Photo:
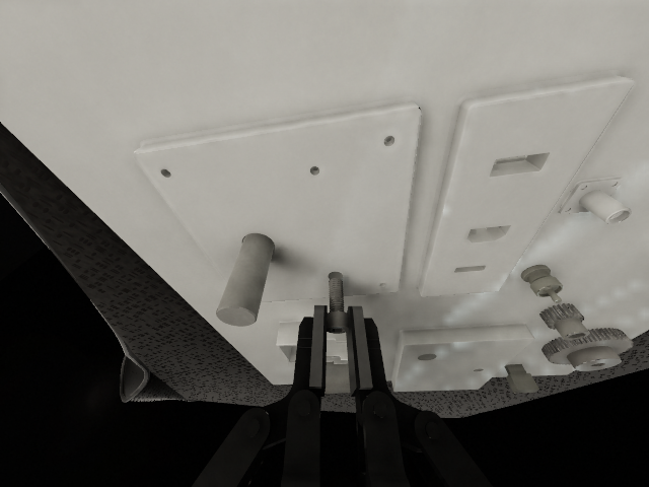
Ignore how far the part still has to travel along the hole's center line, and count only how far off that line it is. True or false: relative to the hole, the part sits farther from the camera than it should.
False
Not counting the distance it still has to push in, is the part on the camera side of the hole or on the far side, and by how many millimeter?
On the camera side, 1.9 mm.
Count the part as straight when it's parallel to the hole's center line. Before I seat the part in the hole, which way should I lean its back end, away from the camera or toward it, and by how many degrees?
Toward the camera, by 9 degrees.
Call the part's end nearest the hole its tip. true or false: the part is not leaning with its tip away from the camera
true
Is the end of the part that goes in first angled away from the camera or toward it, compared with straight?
toward
